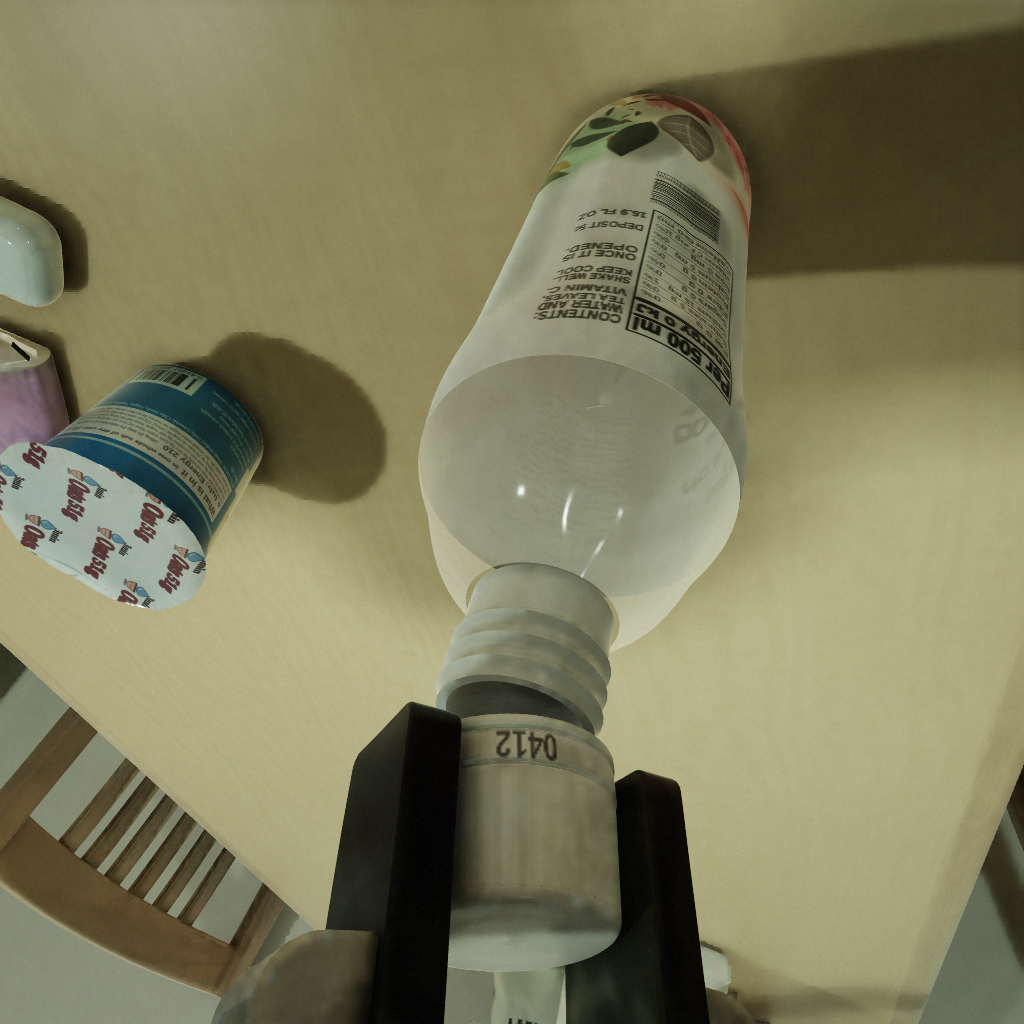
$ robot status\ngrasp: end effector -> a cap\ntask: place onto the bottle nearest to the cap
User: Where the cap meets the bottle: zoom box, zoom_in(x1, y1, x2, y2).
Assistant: zoom_in(310, 540, 740, 970)
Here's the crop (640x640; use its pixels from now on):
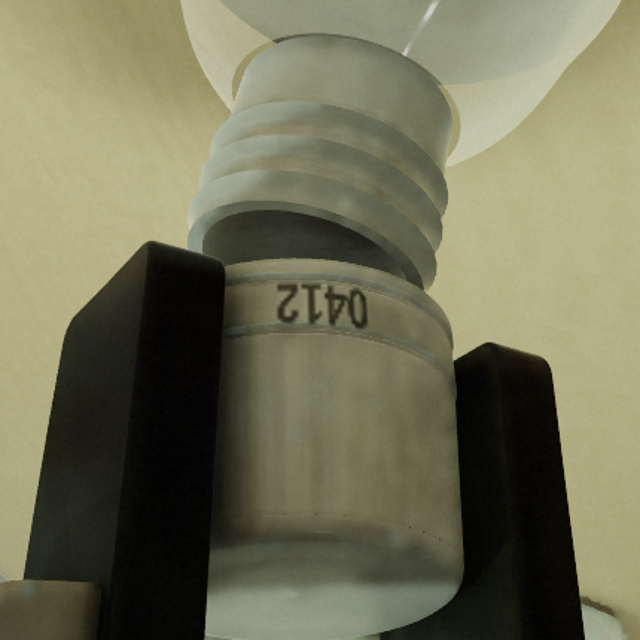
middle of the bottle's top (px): (303, 271)
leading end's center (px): (291, 341)
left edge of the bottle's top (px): (185, 239)
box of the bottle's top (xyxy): [187, 200, 423, 334]
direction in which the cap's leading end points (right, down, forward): [-0.02, -0.69, 0.72]
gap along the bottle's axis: 6.1 mm
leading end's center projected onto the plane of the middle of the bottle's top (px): (305, 287)
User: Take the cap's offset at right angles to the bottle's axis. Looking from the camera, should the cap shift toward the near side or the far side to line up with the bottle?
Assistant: Near side
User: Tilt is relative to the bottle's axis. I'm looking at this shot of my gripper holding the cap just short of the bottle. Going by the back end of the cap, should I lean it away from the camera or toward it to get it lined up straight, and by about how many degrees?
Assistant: Away from the camera, 3°
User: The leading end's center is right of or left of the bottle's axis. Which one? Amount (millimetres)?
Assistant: 0.6 mm right
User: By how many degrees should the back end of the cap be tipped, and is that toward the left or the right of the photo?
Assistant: 14°, toward the left.
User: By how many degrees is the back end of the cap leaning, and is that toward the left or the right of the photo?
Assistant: 14°, toward the right.
